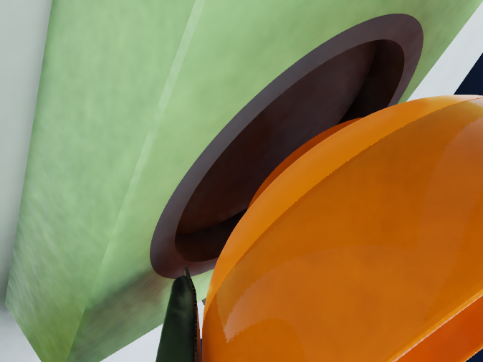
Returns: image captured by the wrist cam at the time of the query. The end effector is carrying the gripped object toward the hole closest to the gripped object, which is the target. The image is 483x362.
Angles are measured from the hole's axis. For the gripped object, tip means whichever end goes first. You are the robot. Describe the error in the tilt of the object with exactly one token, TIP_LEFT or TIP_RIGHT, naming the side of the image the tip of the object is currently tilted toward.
TIP_RIGHT
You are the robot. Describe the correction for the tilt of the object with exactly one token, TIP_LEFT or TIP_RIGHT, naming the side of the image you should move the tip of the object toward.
TIP_LEFT
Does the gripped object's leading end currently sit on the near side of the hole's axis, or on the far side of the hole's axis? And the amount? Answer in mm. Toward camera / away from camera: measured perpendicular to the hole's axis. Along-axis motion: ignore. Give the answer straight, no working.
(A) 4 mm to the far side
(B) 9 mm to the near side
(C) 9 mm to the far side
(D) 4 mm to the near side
A
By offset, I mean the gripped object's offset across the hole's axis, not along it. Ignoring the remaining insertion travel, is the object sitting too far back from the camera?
Yes.
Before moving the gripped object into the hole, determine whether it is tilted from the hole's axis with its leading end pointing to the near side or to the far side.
far side
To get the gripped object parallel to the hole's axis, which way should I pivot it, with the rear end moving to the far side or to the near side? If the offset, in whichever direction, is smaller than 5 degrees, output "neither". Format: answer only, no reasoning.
far side
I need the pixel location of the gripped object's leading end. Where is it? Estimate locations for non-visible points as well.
(323, 187)
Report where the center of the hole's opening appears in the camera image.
(297, 161)
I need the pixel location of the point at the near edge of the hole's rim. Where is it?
(254, 118)
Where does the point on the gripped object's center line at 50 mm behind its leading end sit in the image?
(442, 336)
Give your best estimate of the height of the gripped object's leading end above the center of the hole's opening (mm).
10 mm
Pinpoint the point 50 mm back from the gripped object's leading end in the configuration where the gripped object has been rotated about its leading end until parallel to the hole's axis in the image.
(456, 325)
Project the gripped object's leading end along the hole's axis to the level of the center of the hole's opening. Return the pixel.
(300, 164)
